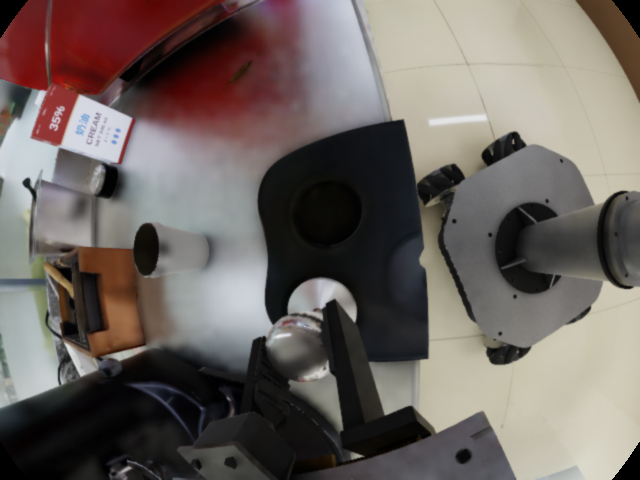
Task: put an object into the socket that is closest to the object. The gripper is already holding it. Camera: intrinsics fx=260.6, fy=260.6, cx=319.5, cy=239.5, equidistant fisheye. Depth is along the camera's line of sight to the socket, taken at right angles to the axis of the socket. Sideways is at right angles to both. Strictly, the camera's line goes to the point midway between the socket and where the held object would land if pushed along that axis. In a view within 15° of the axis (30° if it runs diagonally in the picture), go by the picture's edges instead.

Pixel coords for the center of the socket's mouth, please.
[315, 313]
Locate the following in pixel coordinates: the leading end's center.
[322, 310]
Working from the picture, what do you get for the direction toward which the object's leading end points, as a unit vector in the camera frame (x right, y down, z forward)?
[0.17, -0.04, 0.98]
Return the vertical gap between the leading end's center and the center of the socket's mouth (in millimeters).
8 mm
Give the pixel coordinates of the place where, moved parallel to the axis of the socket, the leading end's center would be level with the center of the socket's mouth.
[325, 309]
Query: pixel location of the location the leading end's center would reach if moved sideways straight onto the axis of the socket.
[312, 315]
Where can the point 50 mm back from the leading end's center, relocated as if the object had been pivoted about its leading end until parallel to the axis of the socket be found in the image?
[297, 325]
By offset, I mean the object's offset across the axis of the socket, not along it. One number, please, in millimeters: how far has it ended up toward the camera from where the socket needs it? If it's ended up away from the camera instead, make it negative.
+10 mm
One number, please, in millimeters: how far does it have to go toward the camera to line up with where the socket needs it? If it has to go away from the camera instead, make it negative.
-10 mm
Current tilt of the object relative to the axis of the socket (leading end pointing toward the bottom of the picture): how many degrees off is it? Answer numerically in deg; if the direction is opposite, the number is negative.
-10
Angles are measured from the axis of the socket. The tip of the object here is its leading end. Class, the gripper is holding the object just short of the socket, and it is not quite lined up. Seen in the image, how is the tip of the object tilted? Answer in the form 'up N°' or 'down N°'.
up 10°
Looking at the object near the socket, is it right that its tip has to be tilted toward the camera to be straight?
Yes
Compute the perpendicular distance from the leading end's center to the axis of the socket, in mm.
10 mm
